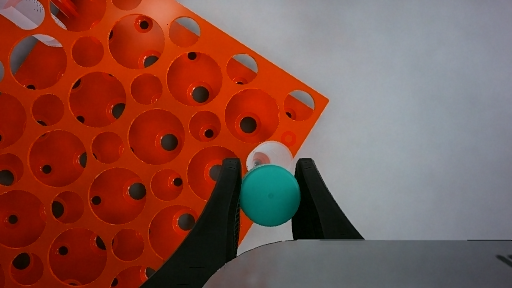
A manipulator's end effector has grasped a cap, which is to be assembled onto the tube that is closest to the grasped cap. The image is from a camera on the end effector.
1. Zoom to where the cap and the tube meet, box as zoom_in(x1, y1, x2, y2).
zoom_in(190, 100, 350, 260)
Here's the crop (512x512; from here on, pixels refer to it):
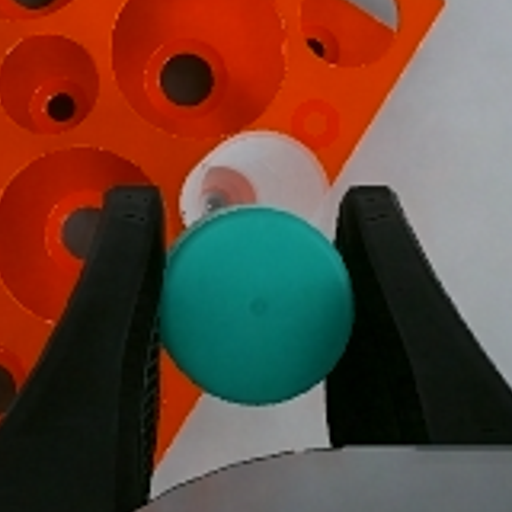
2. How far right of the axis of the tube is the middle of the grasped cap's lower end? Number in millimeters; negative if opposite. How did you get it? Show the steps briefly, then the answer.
Leading end at (250, 301), tube at (262, 199)
Gap along the axis ≈ 16.7 mm
Pushed straight on, it lands at (238, 293)
Its miss has a component of 24.3 px left
Scale that way ≈ 8.22 px/mm
Offset = 24.3 / 8.22 = 3.0 mm
Final answer: -3.0
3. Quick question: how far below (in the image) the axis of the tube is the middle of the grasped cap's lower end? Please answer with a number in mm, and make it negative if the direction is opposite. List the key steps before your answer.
Leading end at (250, 301), tube at (262, 199)
Gap along the axis ≈ 16.7 mm
Pushed straight on, it lands at (238, 293)
Its miss has a component of 93.9 px down in the image
Scale that way ≈ 8.27 px/mm
Offset = 93.9 / 8.27 = 11.4 mm
Final answer: +11.4
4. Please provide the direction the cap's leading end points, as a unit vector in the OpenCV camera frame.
[-0.04, 0.06, 1.00]
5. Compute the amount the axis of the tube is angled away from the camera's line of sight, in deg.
6°
